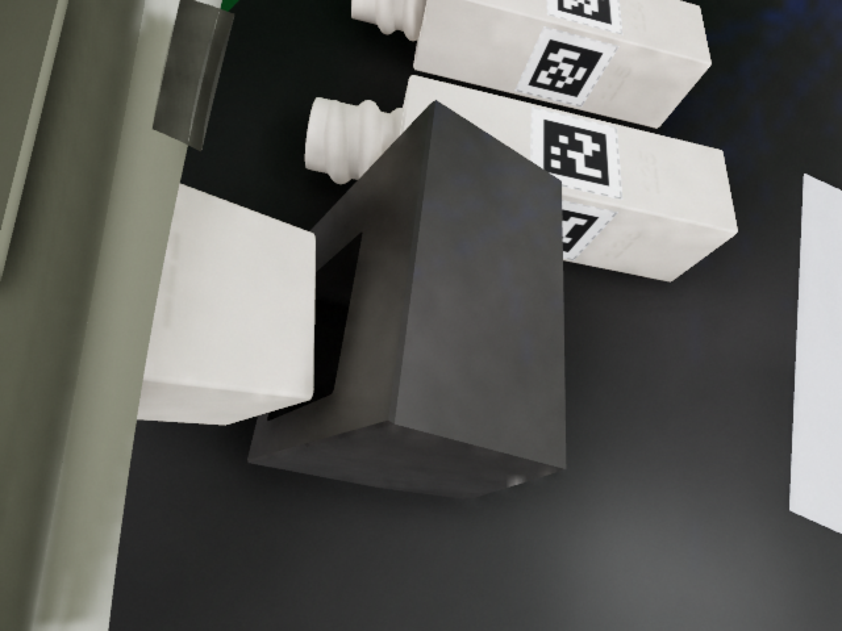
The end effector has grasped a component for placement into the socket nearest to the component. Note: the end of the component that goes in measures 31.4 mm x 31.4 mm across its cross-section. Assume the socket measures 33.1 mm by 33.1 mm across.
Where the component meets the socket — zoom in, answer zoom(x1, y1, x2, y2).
zoom(60, 150, 450, 540)
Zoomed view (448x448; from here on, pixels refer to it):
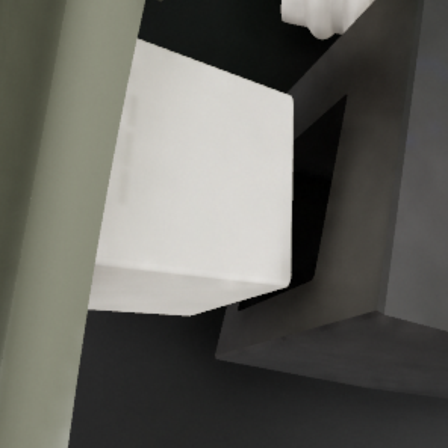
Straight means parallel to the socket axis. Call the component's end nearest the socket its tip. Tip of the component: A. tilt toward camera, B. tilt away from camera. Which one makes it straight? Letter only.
A
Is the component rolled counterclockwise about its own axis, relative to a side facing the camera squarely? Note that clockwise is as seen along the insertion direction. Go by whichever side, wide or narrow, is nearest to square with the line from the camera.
Yes
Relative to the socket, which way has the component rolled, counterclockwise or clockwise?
Counterclockwise
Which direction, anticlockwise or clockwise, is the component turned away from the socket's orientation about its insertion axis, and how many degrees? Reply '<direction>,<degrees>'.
anticlockwise,2
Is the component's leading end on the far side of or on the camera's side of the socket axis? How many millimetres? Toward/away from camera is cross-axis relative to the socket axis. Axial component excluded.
0.8 mm to the camera's side
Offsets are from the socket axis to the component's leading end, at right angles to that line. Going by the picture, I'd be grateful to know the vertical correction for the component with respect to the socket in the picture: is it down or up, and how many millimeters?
Up, 3.2 mm
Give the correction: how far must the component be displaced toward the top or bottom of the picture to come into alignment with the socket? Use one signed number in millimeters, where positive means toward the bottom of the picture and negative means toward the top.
-3.2 mm
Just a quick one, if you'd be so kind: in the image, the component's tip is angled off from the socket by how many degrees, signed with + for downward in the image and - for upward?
-5°
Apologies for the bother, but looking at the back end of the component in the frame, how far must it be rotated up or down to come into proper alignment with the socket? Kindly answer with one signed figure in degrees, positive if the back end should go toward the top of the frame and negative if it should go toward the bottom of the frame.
+5°
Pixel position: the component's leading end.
[241, 211]
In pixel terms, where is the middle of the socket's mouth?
[289, 208]
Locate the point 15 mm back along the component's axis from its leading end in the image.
[153, 193]
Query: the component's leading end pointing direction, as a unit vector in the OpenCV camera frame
[0.70, 0.21, 0.69]
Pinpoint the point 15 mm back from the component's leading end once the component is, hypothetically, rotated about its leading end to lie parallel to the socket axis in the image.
[150, 182]
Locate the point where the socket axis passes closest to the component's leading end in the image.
[246, 193]
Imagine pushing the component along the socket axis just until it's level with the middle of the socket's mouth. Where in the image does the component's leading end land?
[285, 225]
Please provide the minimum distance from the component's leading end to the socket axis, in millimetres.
3.3
